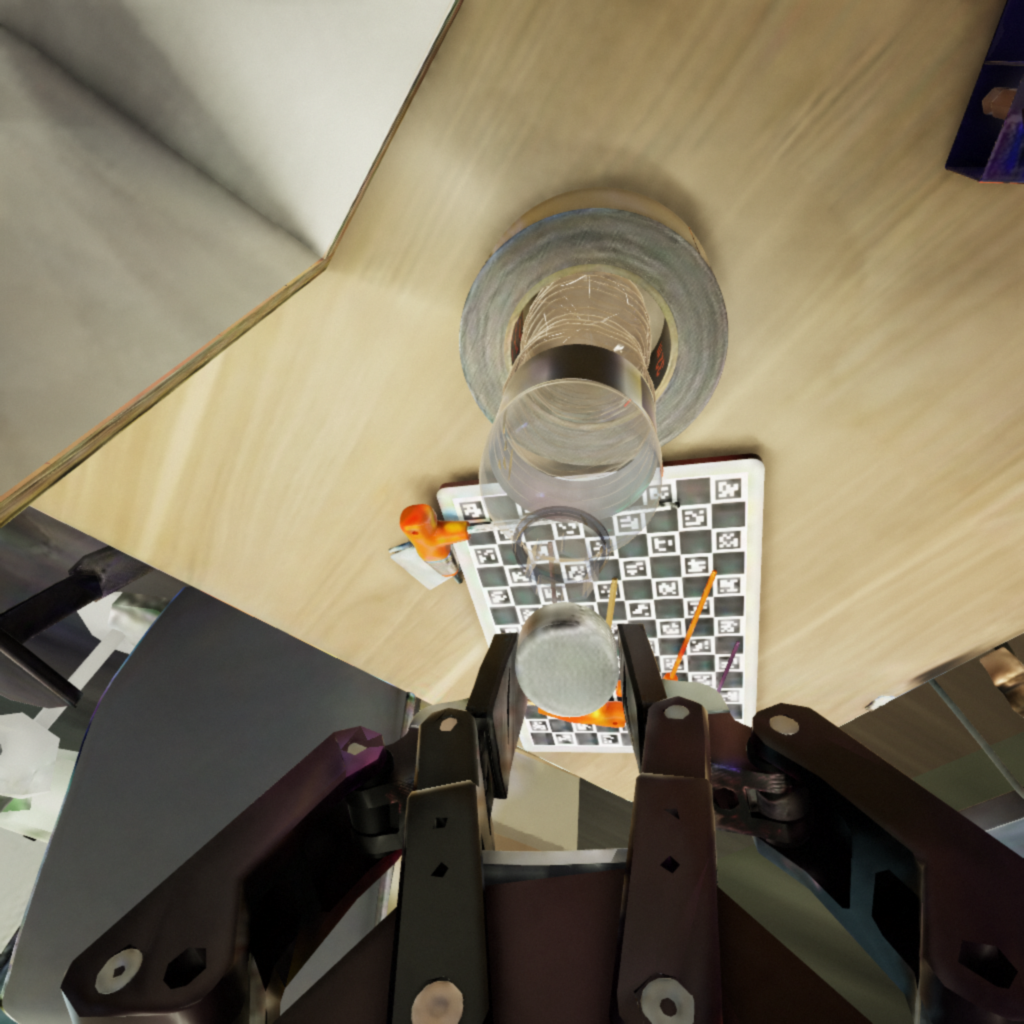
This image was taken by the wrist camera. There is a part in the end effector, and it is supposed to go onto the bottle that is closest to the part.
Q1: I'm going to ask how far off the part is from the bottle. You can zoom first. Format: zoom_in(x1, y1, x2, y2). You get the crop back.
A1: zoom_in(420, 500, 680, 760)
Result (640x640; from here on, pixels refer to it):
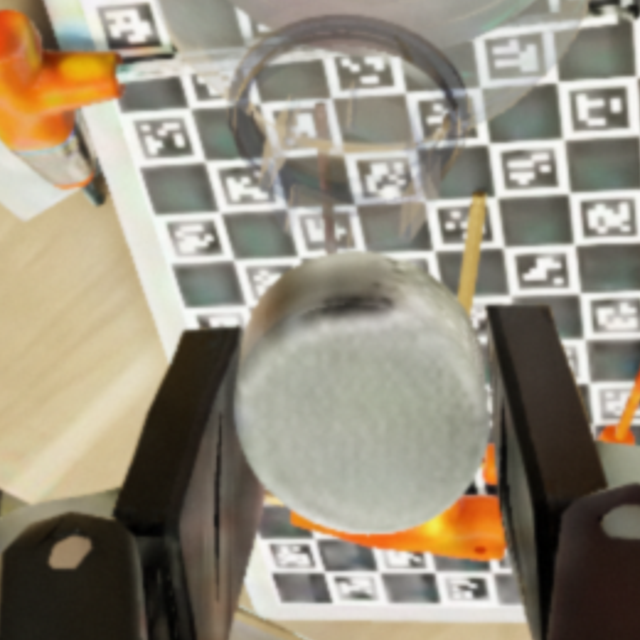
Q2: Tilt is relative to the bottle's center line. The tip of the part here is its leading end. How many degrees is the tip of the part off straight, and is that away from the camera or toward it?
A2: 21°, away from the camera
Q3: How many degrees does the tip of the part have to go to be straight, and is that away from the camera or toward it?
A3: 21°, toward the camera
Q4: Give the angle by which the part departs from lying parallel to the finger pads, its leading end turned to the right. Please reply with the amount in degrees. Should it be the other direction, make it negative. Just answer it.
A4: +1
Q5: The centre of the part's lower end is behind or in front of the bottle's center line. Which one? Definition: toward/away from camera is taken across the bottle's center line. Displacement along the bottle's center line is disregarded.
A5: Behind
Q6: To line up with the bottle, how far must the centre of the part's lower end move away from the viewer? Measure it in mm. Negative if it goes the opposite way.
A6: -2.2
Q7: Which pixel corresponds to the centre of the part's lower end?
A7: (362, 365)
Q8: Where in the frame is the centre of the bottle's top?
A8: (349, 192)
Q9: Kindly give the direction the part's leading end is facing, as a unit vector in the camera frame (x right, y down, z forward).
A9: [0.12, -0.27, 0.96]
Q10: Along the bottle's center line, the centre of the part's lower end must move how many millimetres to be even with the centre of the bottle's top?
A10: 24.2 mm
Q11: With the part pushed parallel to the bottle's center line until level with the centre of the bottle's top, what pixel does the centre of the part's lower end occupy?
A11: (374, 208)
